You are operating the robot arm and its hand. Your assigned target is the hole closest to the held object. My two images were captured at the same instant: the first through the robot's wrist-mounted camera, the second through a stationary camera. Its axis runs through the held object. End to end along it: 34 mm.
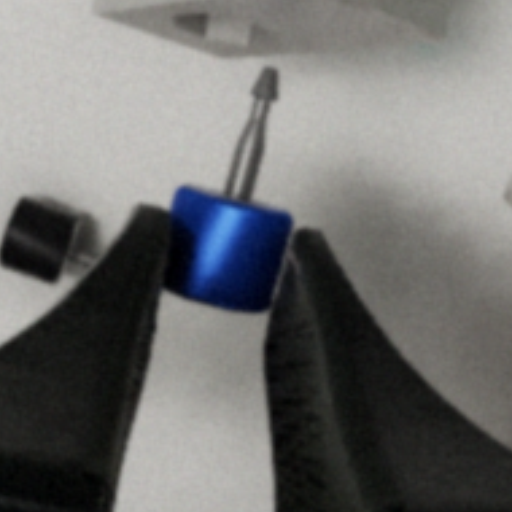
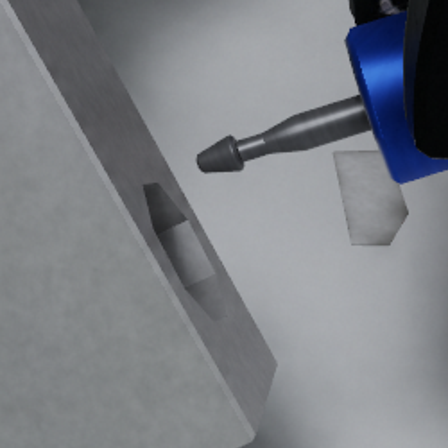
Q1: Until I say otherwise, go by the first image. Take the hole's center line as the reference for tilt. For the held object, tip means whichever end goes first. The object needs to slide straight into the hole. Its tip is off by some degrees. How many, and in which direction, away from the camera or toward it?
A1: 6 degrees, toward the camera.

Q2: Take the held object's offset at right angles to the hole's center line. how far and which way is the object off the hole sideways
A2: 7.5 mm right

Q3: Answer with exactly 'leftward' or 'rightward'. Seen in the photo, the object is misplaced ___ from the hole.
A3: rightward

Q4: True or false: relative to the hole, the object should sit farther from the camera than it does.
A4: True

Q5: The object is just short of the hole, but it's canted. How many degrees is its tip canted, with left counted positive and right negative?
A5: -4°

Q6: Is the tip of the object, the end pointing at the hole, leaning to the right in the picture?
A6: Yes
